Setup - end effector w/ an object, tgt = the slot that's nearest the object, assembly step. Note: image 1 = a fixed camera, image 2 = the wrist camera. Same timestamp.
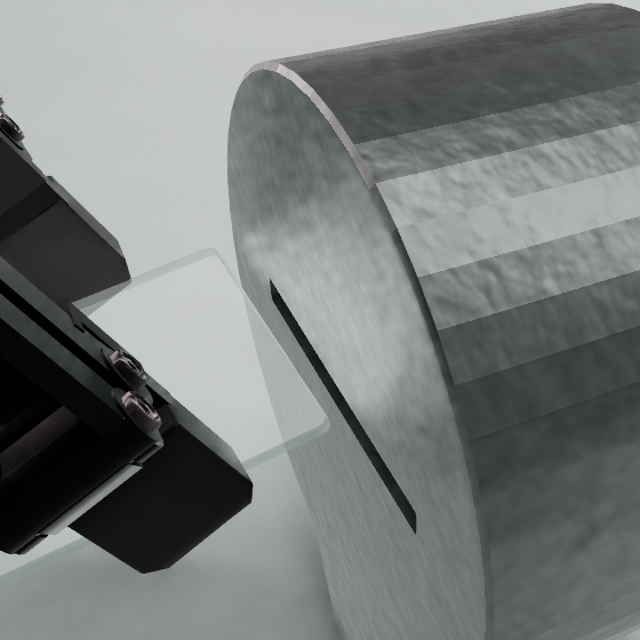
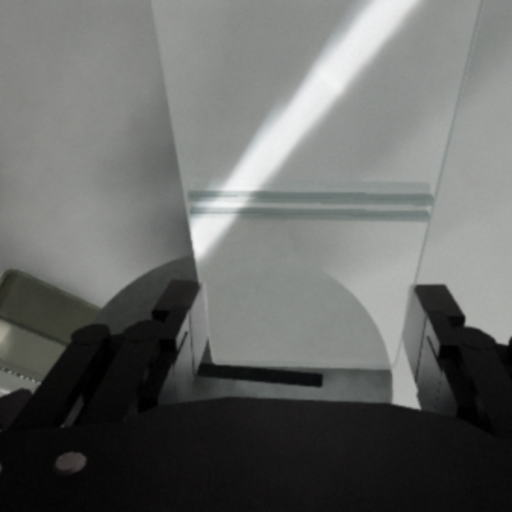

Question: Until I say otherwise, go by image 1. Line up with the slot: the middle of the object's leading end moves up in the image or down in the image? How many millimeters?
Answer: 12 mm down
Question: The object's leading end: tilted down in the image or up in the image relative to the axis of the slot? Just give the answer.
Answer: up
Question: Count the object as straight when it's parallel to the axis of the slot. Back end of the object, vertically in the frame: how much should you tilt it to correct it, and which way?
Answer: 7.7°, up
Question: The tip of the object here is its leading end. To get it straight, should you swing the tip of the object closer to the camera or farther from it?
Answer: farther
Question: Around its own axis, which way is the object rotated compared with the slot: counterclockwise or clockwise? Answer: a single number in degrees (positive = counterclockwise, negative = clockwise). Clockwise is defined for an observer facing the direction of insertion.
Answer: +3.6
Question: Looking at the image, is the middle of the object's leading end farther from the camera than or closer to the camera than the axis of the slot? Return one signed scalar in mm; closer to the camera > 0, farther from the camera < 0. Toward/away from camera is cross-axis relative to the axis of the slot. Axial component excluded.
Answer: -17
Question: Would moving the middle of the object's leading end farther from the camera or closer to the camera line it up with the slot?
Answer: closer
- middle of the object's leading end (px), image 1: [268, 328]
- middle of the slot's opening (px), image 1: [335, 394]
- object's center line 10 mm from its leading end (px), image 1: [206, 355]
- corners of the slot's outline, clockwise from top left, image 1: [269, 277], [416, 514], [416, 536], [271, 298]
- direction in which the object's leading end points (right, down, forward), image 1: [0.85, -0.41, 0.33]
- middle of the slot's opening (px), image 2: [228, 372]
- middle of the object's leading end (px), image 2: [303, 365]
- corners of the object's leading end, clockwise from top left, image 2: [214, 360], [393, 365], [394, 370], [213, 365]
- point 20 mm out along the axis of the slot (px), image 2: [221, 335]
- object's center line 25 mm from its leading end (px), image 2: [305, 303]
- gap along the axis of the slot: 3 mm
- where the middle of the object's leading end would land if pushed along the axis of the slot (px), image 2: [303, 369]
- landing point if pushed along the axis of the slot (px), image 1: [284, 324]
